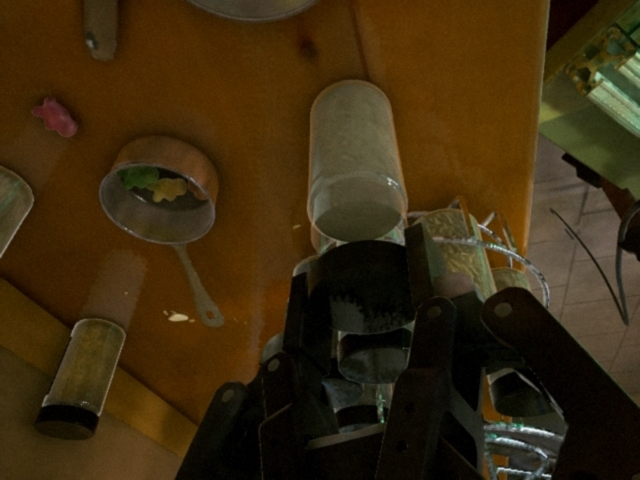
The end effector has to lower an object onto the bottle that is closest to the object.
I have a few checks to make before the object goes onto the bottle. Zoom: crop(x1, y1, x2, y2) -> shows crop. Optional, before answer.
crop(230, 150, 450, 370)
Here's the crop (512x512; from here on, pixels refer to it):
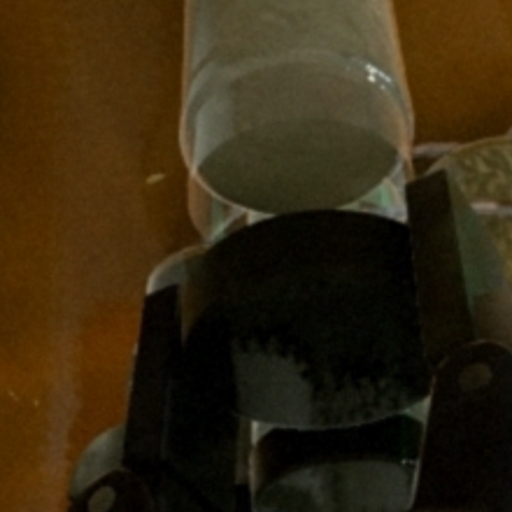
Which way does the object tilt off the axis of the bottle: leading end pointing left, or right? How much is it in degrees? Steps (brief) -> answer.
Leading end at [317, 297]
10 mm back along its center line: [322, 347]
If it were straight, that would be at [321, 347]
The difference has a component of 0.8 px right
At about 6.27 px/mm, that's 0.8 / 6.27 = 0.1 mm
Its back end leans asin(0.1 / 10) = 1° that way, so its leading end points left
So: 1° left
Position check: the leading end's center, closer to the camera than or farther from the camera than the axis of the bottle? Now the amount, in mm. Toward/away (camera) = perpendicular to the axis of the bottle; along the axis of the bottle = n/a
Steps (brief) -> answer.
Leading end at [317, 297], bottle at [297, 148]
Gap along the axis ≈ 32.3 mm
Pushed straight on, it lands at [306, 158]
Its miss has a component of 10.3 px farther from the camera
Scale that way ≈ 3.78 px/mm
Offset = 10.3 / 3.78 = 2.7 mm
So: 2.7 mm farther
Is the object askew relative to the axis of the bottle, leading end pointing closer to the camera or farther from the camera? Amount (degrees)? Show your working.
Leading end at [317, 297]
10 mm back along its center line: [322, 347]
If it were straight, that would be at [321, 347]
The difference has a component of 0.2 px farther from the camera
At about 3.53 px/mm, that's 0.2 / 3.53 = 0.1 mm
Its back end leans asin(0.1 / 10) = 1° that way, so its leading end points closer to the camera
So: 1° closer
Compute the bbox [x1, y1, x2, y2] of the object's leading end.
[183, 208, 454, 370]
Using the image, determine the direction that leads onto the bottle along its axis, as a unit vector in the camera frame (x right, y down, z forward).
[0.01, -0.75, 0.66]
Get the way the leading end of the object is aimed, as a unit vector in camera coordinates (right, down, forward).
[-0.01, -0.75, 0.66]
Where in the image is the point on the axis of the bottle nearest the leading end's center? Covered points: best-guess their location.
[307, 288]
